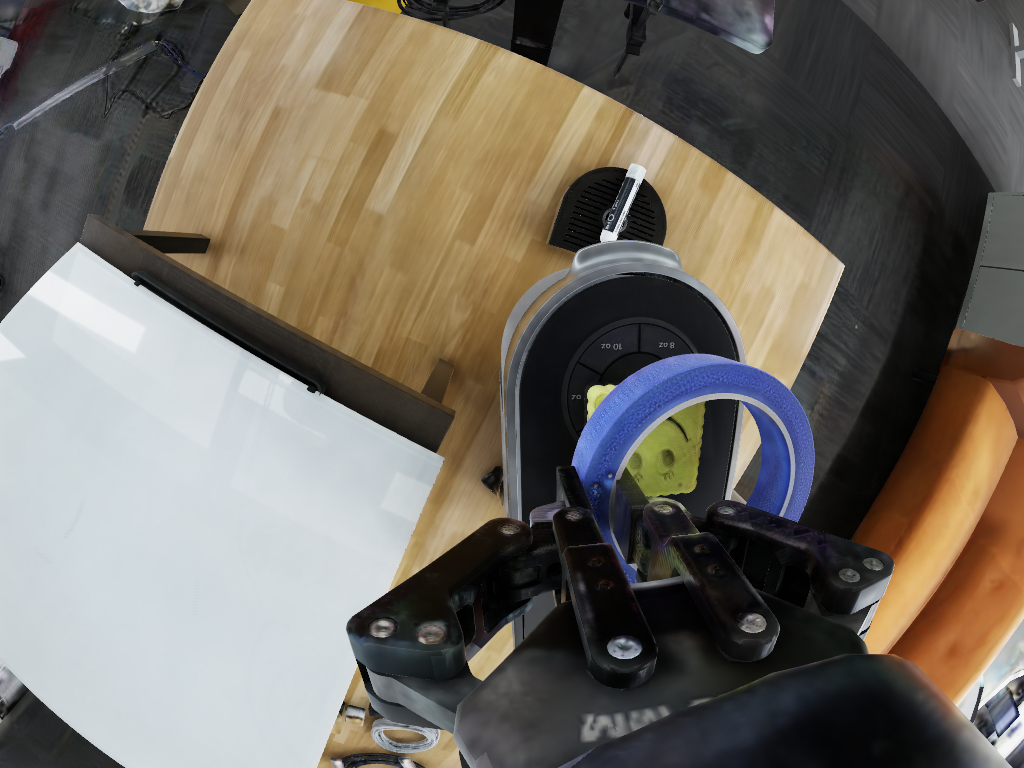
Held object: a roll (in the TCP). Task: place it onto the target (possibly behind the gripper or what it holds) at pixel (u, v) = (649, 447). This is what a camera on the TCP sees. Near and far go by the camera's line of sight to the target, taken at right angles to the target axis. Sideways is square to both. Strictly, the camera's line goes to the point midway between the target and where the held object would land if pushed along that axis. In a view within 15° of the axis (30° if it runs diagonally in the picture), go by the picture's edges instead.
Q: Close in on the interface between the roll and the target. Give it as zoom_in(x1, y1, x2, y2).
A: zoom_in(520, 350, 810, 640)
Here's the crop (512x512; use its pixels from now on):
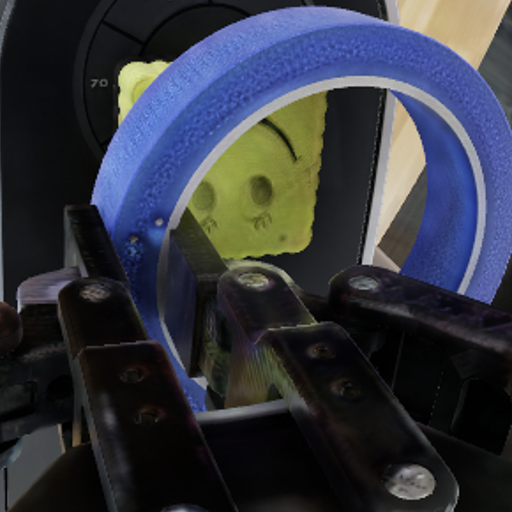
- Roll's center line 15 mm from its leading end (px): [318, 242]
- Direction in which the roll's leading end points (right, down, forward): [-0.02, -0.20, 0.98]
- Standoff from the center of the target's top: 0.009 m
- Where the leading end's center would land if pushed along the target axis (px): [280, 203]
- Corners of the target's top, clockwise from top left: [130, 77], [332, 67], [311, 252], [123, 272]

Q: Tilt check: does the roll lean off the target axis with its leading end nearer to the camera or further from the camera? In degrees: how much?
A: 3 degrees further
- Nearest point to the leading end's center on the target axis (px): [241, 186]
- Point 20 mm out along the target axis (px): [258, 206]

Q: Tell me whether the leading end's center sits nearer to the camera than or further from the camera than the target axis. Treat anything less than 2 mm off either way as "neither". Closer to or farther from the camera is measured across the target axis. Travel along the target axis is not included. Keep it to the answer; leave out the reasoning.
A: Further

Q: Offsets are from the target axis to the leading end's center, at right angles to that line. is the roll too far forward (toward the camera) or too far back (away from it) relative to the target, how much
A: too far back, 17 mm
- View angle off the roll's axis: 33 degrees
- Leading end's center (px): [294, 217]
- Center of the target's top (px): [229, 172]
